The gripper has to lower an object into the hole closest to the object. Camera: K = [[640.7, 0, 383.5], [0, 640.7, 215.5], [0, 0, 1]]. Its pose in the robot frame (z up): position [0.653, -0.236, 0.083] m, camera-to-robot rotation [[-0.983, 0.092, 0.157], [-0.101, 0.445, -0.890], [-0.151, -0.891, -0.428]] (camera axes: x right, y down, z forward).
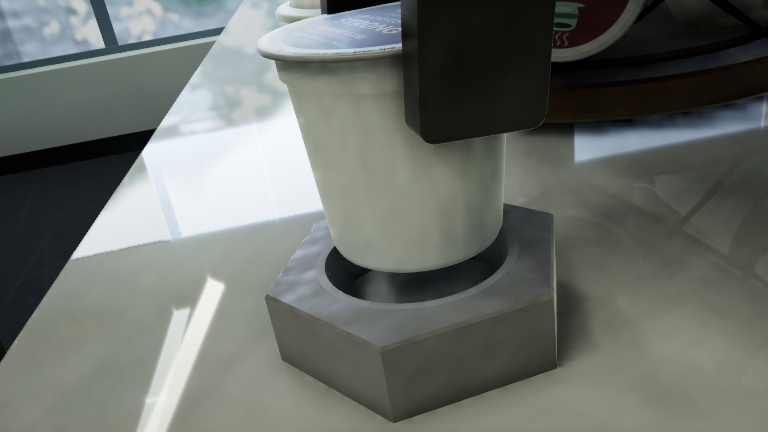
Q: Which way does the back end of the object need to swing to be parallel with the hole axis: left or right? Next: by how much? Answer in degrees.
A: Left, 1.0°
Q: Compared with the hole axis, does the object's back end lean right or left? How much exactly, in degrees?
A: Right, 1.0°
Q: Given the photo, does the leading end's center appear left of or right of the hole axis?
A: Right
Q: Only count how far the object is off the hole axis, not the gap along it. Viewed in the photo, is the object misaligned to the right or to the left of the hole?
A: Right
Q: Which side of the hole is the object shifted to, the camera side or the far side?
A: The far side, 3.0 mm.
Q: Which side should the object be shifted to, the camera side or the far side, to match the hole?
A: The camera side, 3.0 mm.
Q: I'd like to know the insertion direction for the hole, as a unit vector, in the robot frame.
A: [0.00, 0.00, -1.00]
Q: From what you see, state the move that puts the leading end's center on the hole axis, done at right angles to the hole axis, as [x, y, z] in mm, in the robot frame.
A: [0.6, 3.1, 0.0]
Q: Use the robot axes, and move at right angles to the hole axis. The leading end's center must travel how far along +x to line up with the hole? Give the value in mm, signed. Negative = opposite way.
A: 0.6
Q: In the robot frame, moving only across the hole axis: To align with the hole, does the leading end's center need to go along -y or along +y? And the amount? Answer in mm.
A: +y, 3.1 mm
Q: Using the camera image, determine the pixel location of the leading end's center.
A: (417, 231)
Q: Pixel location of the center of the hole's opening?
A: (415, 251)
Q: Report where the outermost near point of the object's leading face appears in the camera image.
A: (423, 275)
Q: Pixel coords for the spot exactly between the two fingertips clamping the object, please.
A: (414, 97)
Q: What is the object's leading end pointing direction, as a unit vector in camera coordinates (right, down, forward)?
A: [0.13, 0.89, 0.44]
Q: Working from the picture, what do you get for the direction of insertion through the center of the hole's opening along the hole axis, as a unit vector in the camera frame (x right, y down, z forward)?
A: [0.15, 0.89, 0.43]
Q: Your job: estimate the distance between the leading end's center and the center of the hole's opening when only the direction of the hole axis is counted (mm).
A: 3.3 mm
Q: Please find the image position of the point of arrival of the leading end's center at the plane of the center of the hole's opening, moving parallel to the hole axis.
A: (419, 244)
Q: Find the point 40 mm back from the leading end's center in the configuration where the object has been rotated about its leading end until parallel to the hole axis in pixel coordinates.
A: (389, 45)
